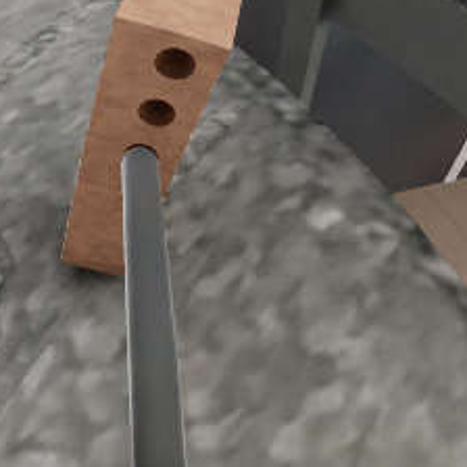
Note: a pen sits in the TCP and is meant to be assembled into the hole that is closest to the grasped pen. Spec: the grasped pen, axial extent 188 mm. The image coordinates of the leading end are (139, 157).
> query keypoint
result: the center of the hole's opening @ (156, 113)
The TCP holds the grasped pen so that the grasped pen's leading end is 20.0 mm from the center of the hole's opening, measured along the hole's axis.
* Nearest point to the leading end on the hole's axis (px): (141, 165)
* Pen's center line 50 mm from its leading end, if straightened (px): (87, 352)
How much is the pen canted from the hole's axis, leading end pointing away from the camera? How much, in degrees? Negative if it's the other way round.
12
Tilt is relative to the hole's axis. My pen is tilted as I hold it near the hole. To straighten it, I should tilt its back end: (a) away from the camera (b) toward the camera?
a
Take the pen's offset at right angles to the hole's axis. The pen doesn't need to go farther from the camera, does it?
Yes, it does.
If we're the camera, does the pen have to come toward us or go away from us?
away from us
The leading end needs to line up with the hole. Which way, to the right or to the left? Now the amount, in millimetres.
Right, 1 mm
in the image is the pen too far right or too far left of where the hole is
too far left
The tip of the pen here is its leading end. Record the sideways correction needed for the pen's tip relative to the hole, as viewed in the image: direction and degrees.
Right, 10°
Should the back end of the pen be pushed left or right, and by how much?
Left, 10°
